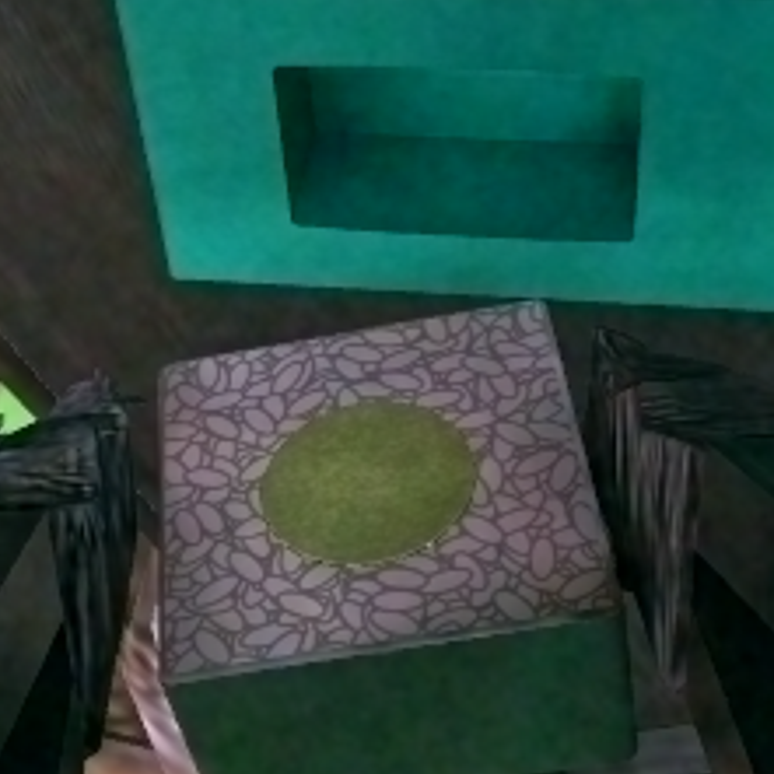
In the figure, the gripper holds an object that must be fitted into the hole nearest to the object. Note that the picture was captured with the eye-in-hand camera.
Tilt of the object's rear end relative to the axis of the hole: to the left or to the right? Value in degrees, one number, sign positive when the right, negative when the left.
12
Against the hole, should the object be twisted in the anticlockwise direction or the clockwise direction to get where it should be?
clockwise
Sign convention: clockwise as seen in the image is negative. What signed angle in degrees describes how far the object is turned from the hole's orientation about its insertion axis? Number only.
6
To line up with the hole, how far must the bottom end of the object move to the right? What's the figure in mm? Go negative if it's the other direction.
5
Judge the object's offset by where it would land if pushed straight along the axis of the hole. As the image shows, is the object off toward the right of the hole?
No
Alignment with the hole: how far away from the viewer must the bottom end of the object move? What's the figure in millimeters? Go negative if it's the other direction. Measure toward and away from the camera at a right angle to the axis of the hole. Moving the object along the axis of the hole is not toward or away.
-3
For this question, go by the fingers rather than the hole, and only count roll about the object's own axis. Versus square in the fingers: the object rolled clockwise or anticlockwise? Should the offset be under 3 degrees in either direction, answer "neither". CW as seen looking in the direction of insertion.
Anticlockwise
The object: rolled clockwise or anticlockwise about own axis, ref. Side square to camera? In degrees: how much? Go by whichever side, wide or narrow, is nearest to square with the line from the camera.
Anticlockwise, 5 degrees
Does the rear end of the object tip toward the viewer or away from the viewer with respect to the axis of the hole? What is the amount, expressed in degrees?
Toward, 5 degrees
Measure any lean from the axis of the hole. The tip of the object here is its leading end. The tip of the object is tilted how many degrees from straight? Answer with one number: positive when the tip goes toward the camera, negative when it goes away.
-5°
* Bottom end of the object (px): (367, 403)
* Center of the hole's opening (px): (457, 156)
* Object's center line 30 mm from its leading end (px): (396, 656)
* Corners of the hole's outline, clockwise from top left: (270, 62), (645, 75), (633, 244), (292, 228)
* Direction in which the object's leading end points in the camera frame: [-0.07, -0.69, 0.72]
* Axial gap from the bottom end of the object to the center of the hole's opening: 35 mm
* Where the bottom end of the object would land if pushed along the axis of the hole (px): (410, 169)
